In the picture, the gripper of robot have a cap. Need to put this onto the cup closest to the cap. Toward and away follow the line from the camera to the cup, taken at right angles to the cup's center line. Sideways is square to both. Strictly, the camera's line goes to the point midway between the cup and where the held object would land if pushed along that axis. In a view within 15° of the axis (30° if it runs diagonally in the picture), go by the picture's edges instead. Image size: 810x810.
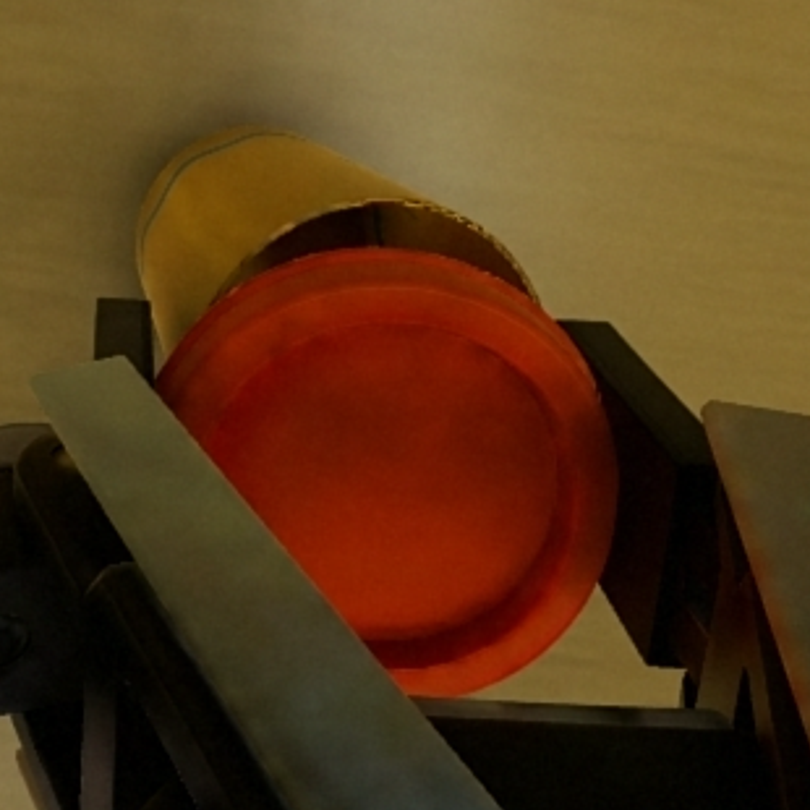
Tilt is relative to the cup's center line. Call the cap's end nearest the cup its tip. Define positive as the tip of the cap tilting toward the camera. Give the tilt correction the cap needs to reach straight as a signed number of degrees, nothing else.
6

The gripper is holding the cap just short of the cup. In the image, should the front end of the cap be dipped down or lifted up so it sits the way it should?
down

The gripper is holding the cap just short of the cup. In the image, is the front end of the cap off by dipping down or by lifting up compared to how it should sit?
up

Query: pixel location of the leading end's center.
[371, 469]

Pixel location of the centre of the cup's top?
[376, 382]

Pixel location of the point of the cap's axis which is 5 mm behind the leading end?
[381, 491]

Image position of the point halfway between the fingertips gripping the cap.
[340, 374]

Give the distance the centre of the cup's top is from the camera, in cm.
16.2 cm

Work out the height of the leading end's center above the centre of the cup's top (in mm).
7 mm

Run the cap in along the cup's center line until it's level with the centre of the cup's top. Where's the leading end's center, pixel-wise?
[346, 443]
